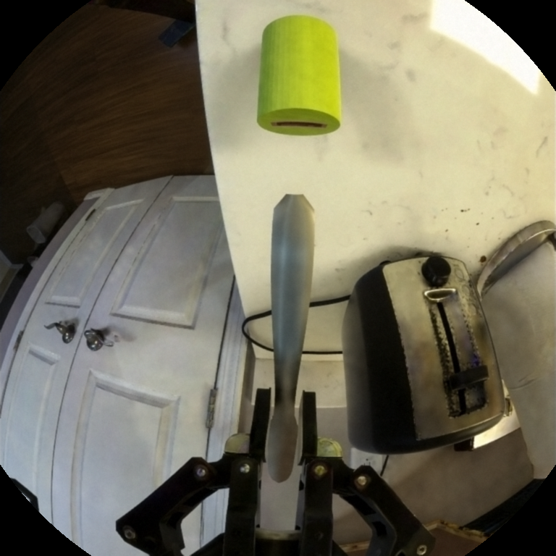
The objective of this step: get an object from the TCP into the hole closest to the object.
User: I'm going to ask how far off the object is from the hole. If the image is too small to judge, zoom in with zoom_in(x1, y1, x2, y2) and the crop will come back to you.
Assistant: zoom_in(120, 90, 430, 400)
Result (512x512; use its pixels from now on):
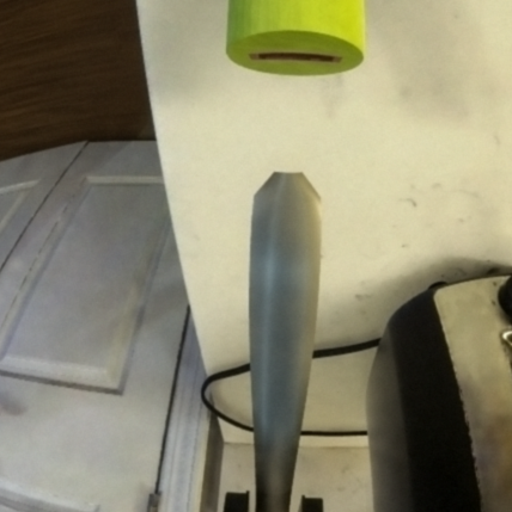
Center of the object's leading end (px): [288, 171]
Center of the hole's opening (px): [295, 56]
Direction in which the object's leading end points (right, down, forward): [0.02, -0.96, -0.29]
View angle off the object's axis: 86 degrees
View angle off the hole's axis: 69 degrees
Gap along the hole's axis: 30.3 mm
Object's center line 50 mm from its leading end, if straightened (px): [279, 365]
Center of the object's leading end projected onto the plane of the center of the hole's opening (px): [291, 53]

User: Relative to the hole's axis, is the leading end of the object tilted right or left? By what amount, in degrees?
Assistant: 0 degrees

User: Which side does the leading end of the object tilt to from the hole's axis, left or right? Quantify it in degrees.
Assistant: 0 degrees

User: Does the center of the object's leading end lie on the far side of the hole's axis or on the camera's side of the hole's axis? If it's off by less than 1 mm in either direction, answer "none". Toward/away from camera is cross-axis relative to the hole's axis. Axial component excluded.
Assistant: Camera's side

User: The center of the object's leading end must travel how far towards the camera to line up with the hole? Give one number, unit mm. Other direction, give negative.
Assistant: -2.4
